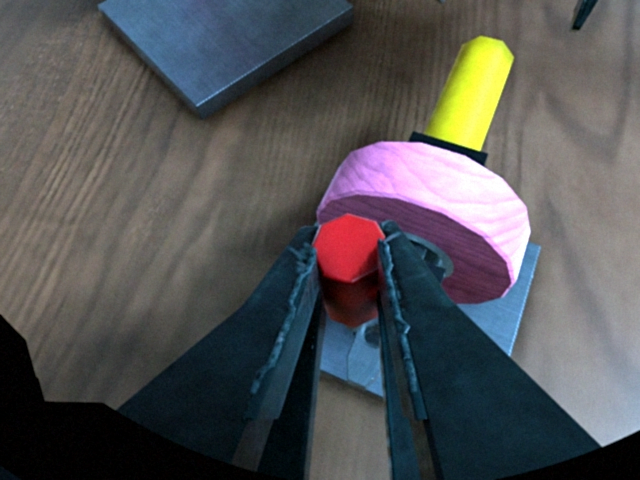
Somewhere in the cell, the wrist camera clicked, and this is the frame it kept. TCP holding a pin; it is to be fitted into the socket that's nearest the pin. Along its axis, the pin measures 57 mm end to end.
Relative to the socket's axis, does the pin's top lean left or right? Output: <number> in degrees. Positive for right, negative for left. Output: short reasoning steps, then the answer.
Leading end at [354, 328]
50 mm back along its center line: [350, 260]
If it were straight, that would be at [355, 259]
The difference has a component of 4.7 px left
At about 4.75 px/mm, that's 4.7 / 4.75 = 1.0 mm
Its top leans asin(1.0 / 50) = 1° that way, so its leading end points right
Answer: -1
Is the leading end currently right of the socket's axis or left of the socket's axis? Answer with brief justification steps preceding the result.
Leading end at [354, 328], socket at [375, 333]
Gap along the axis ≈ 6.5 mm
Pushed straight in, it lands at [354, 334]
Its miss has a component of 20.3 px left
Scale that way ≈ 3.2 px/mm
Offset = 20.3 / 3.2 = 6.3 mm
Answer: left
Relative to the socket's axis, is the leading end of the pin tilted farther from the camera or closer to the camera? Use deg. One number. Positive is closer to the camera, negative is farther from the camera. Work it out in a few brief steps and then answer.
If it were straight, the pin would be seen about 17° from end-on
It's seen about 16° from end-on
Its top leans 17 - 16 = 1° closer to the camera, so its leading end points farther from the camera
Answer: -1
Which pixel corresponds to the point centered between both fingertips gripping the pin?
[351, 242]
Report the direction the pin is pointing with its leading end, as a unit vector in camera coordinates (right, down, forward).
[0.08, 0.45, 0.89]
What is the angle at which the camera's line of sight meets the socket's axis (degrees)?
16
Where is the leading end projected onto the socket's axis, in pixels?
[375, 327]
